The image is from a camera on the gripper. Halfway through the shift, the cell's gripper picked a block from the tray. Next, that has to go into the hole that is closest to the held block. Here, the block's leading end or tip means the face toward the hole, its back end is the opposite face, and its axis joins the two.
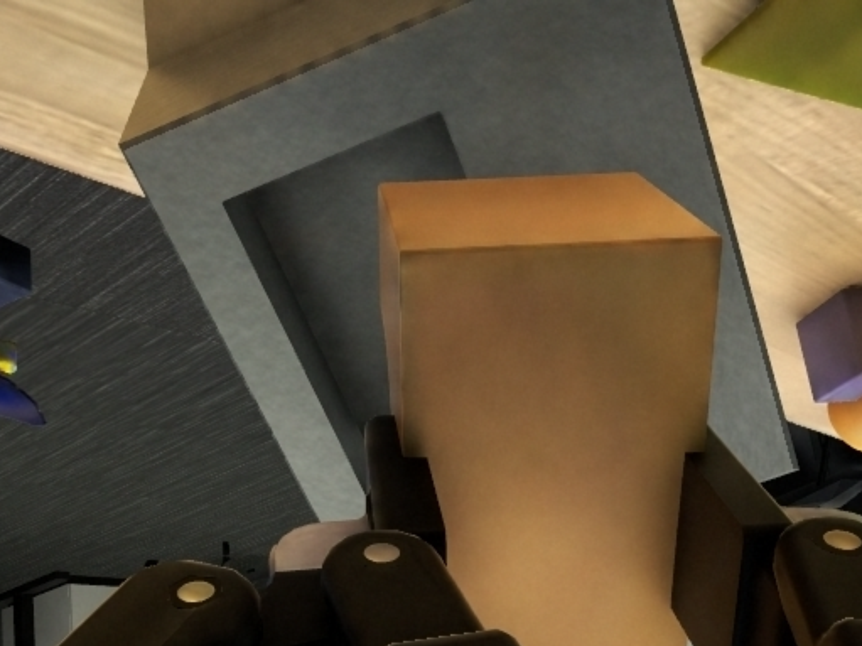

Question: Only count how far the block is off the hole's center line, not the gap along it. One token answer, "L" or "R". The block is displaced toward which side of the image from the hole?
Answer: R
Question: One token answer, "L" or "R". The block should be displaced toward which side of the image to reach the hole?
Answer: L
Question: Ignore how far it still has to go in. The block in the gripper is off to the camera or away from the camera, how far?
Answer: To the camera, 2 mm.
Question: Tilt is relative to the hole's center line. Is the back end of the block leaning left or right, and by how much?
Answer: Right, 3°
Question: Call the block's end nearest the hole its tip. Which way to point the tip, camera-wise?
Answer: Toward the camera.
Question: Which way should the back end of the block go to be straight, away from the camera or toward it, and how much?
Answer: Away from the camera, 8 degrees.
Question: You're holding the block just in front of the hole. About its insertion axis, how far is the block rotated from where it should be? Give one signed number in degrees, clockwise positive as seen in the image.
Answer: +21°
